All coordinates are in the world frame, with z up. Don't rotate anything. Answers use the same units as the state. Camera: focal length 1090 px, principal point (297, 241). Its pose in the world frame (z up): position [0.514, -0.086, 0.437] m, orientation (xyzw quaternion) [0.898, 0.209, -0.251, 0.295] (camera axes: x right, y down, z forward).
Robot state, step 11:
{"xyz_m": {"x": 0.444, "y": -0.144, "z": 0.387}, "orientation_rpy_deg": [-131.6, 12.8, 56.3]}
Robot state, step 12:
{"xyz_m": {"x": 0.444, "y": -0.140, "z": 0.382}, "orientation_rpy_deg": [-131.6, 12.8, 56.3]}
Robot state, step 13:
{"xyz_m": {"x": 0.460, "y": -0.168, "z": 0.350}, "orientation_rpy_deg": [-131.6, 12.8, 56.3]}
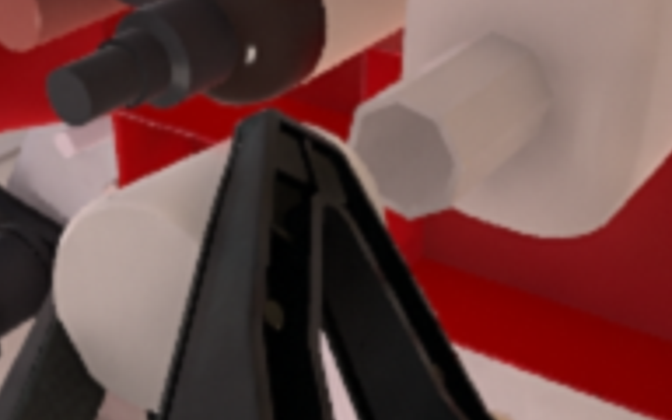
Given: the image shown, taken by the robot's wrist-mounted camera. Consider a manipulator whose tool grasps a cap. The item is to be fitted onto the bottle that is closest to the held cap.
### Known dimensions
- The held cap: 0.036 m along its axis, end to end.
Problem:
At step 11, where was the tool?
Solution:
{"x": 0.444, "y": -0.144, "z": 0.387}
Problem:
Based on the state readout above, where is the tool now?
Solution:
{"x": 0.460, "y": -0.168, "z": 0.350}
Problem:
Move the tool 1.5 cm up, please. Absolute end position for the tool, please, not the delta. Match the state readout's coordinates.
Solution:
{"x": 0.460, "y": -0.168, "z": 0.365}
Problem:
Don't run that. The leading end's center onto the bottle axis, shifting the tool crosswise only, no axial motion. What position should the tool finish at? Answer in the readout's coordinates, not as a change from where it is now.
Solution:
{"x": 0.461, "y": -0.171, "z": 0.350}
